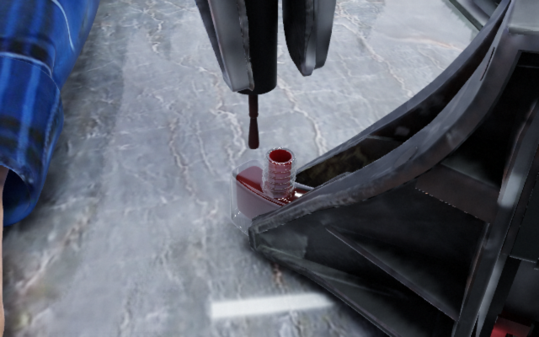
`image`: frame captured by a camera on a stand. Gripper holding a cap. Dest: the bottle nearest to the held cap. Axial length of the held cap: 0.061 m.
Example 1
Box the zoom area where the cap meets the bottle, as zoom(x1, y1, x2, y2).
zoom(210, 70, 320, 180)
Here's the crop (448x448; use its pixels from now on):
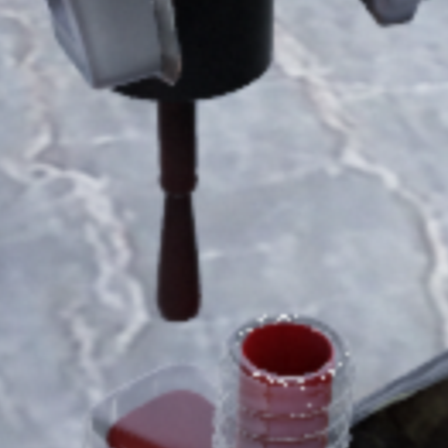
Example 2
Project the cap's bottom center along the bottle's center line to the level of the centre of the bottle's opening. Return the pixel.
(178, 317)
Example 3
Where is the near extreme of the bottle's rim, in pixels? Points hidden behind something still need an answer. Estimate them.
(287, 376)
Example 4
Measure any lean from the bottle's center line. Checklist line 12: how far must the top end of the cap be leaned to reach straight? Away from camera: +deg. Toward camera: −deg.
-2°
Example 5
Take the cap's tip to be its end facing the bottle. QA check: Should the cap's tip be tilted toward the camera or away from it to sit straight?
The tip should be tilted 2° away from the camera.
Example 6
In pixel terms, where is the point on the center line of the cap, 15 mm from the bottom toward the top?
(175, 164)
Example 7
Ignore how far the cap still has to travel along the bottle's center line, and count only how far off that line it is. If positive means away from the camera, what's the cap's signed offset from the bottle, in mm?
+3.8 mm
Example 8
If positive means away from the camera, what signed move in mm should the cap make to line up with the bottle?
-3.8 mm
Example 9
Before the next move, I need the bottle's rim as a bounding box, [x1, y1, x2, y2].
[243, 321, 329, 376]
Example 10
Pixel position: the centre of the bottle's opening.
(287, 348)
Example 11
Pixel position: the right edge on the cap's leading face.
(201, 314)
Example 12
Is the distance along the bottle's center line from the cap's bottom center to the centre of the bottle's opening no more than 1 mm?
yes
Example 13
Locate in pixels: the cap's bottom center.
(178, 314)
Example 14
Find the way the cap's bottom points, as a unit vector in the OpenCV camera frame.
[-0.01, 0.78, 0.62]
